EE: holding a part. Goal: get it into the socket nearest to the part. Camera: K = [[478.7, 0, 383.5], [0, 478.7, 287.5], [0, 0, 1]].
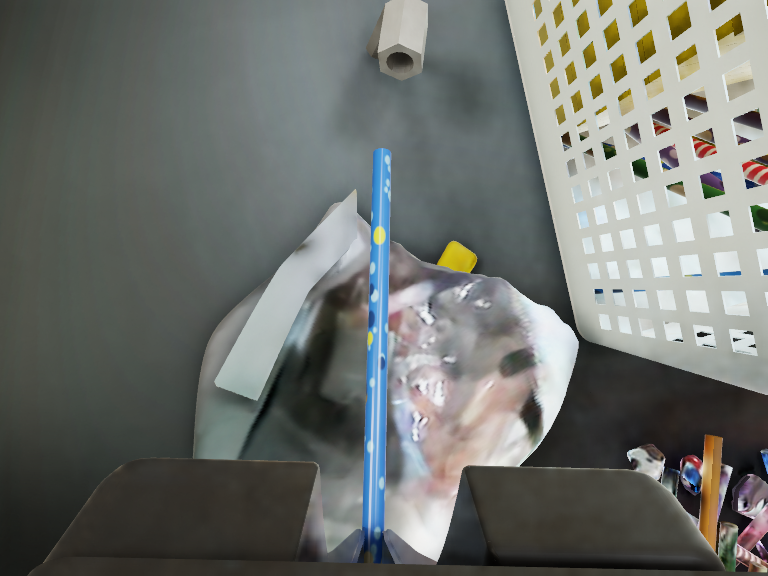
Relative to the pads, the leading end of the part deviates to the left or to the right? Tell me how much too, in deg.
0°
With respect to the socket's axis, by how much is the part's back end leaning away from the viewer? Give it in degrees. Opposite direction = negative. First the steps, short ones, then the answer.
Leading end at (382, 152)
50 mm back along its center line: (379, 277)
If it were straight, that would be at (364, 274)
The difference has a component of 0.9 px away from the viewer
At about 0.94 px/mm, that's 0.9 / 0.94 = 1.0 mm
Its back end leans asin(1.0 / 50) = 1° that way, so its leading end points toward the viewer
Final answer: 1
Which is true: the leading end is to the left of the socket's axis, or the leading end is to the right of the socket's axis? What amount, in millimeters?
left, 1.9 mm
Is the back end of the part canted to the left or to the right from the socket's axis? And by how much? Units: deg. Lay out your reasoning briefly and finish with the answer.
Leading end at (382, 152)
50 mm back along its center line: (379, 277)
If it were straight, that would be at (364, 274)
The difference has a component of 15.1 px to the right
At about 2.84 px/mm, that's 15.1 / 2.84 = 5.3 mm
Its back end leans asin(5.3 / 50) = 6° that way, so its leading end points to the left
Final answer: right, 6°
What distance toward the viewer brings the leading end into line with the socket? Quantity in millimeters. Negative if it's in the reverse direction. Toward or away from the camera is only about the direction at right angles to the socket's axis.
8.9
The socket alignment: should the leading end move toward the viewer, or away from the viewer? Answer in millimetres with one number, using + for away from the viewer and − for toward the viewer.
-8.9
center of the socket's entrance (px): (400, 63)
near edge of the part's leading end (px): (382, 147)
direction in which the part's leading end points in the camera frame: [0.02, -0.96, 0.29]
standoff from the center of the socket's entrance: 35.3 mm
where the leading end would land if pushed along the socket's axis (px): (393, 78)
